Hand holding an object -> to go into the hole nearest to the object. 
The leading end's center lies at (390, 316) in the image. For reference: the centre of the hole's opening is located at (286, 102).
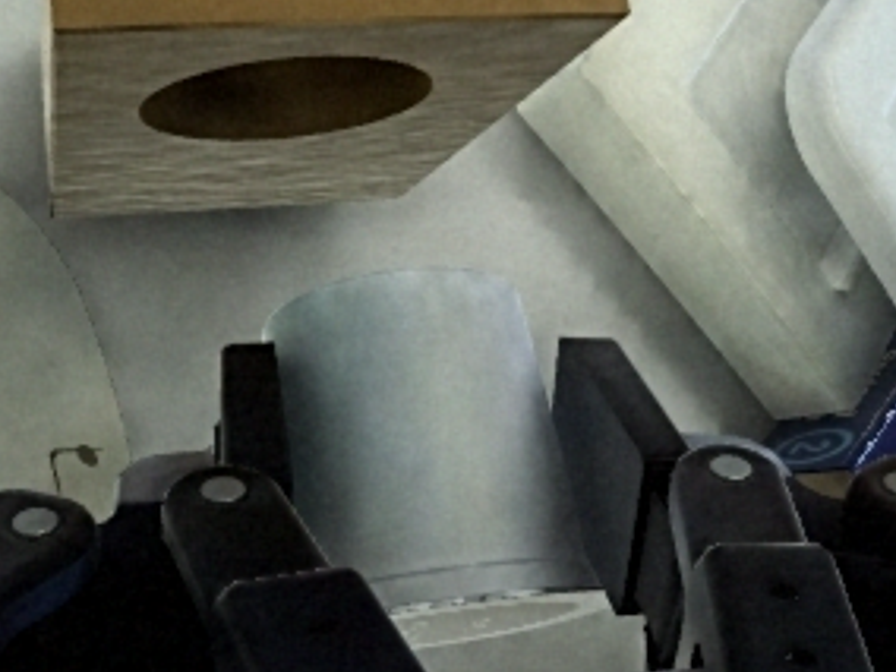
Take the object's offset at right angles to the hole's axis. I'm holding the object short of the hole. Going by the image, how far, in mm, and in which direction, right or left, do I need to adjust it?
11.6 mm, left
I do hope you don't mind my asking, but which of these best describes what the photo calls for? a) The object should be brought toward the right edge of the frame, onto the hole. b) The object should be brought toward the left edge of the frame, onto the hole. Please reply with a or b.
b
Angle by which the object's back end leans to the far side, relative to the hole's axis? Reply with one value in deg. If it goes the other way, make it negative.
-15
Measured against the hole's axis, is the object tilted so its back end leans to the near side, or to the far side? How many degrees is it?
near side, 15°
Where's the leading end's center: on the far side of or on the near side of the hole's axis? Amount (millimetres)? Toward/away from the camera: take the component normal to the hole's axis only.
far side, 3.1 mm
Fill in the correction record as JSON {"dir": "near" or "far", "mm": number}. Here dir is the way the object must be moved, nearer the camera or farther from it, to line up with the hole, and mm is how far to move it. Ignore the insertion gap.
{"dir": "near", "mm": 3.1}
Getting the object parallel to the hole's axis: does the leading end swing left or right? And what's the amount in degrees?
right, 2°
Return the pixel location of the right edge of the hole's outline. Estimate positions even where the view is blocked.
(433, 86)
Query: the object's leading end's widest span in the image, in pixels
260 px
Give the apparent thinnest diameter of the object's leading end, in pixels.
89 px
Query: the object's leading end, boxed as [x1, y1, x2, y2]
[261, 263, 517, 360]
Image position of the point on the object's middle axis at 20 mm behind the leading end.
(410, 452)
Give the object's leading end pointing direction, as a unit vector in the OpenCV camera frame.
[-0.09, -0.89, 0.45]
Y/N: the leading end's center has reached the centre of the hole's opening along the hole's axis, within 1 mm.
no
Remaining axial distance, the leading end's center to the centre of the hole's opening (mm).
31.9 mm
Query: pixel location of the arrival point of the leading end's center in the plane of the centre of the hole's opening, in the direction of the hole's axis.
(365, 99)
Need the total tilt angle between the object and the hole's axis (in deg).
15°
